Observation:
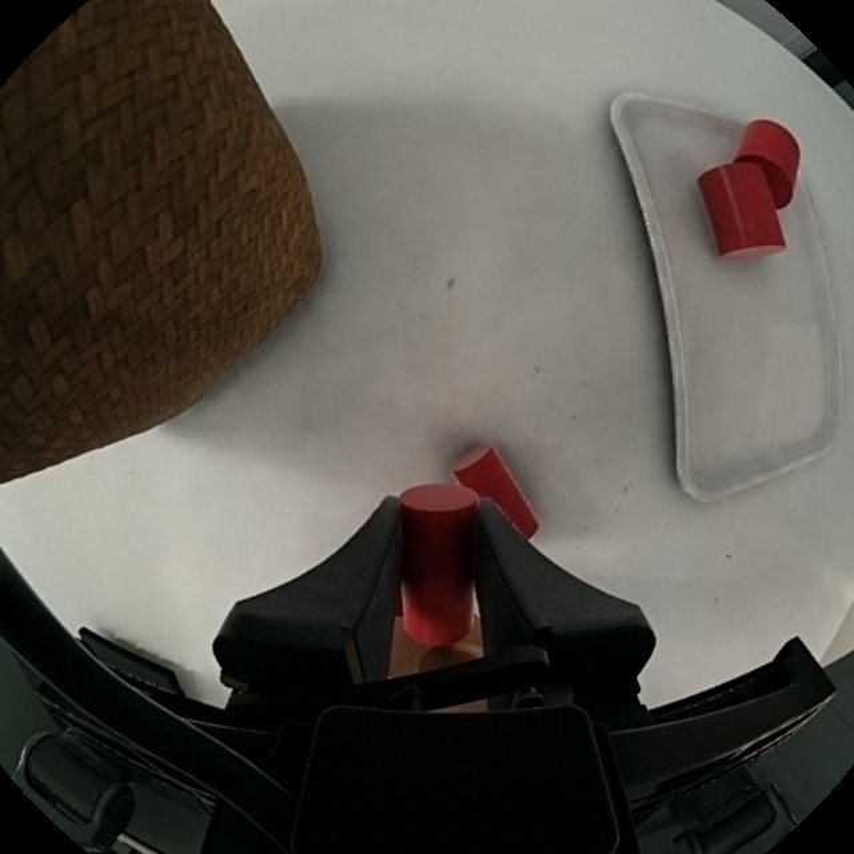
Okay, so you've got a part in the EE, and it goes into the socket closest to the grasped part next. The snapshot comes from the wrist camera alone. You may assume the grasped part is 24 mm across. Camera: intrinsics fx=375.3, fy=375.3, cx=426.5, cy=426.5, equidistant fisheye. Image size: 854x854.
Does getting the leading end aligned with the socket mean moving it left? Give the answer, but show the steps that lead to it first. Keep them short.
Leading end at (438, 623), socket at (456, 666)
Gap along the axis ≈ 12.4 mm
Pushed straight in, it lands at (438, 648)
Its miss has a component of 18.5 px left
Scale that way ≈ 2.81 px/mm
Offset = 18.5 / 2.81 = 6.6 mm
Answer: no
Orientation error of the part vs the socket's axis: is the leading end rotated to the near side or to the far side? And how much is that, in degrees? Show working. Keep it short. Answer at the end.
Leading end at (438, 623)
30 mm back along its center line: (438, 551)
If it were straight, that would be at (439, 551)
The difference has a component of 0.6 px to the near side
At about 1.5 px/mm, that's 0.6 / 1.5 = 0.4 mm
Its rear end leans asin(0.4 / 30) = 1° that way, so its leading end points to the far side
Answer: far side, 1°
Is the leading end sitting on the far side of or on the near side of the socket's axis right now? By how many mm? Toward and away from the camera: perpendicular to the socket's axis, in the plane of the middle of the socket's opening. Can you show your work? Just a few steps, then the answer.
Leading end at (438, 623), socket at (456, 666)
Gap along the axis ≈ 12.4 mm
Pushed straight in, it lands at (438, 648)
Its miss has a component of 17.6 px to the far side
Scale that way ≈ 1.86 px/mm
Offset = 17.6 / 1.86 = 9.5 mm
Answer: far side, 9.5 mm
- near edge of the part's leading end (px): (437, 646)
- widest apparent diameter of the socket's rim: 75 px
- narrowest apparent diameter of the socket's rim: 51 px
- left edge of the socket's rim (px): (418, 664)
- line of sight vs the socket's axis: 44°
